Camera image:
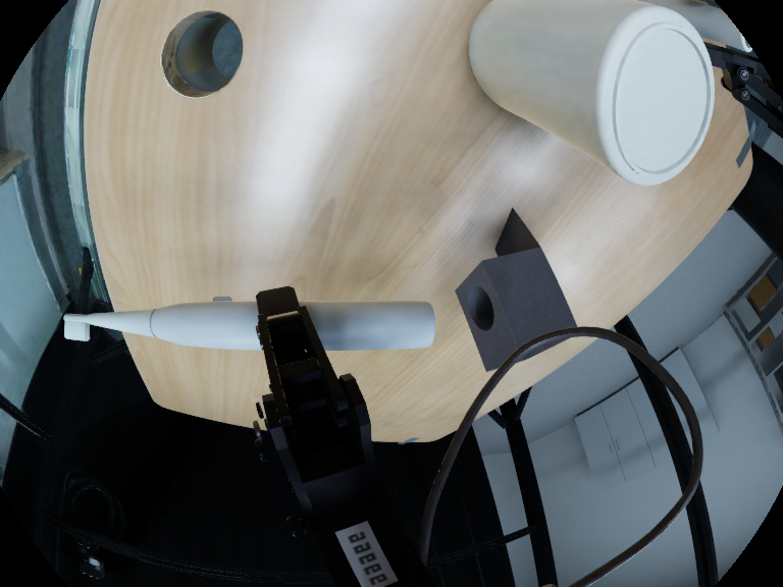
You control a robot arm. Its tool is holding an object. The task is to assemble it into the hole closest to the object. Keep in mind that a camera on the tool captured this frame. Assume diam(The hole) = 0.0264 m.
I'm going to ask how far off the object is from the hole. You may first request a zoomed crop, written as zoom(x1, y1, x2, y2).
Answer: zoom(240, 160, 550, 470)
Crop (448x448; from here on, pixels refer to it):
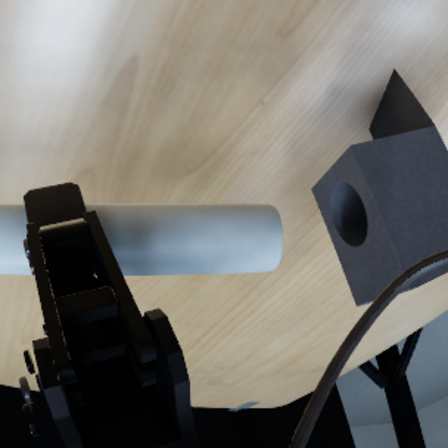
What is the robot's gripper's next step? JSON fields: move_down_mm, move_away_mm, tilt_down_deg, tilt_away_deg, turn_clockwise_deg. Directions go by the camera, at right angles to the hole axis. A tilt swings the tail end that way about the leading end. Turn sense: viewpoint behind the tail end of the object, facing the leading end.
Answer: {"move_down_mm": 0.1, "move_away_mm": 1.1, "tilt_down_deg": 14, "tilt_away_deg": 0, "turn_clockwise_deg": 0}
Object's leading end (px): x=272, y=237
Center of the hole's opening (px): x=347, y=214
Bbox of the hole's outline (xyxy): [329, 181, 367, 247]
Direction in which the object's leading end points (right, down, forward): [0.98, 0.00, 0.22]
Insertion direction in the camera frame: [0.94, -0.24, 0.26]
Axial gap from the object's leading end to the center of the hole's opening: 33.0 mm
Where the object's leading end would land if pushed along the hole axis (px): x=349, y=213
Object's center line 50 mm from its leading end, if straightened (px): x=135, y=276
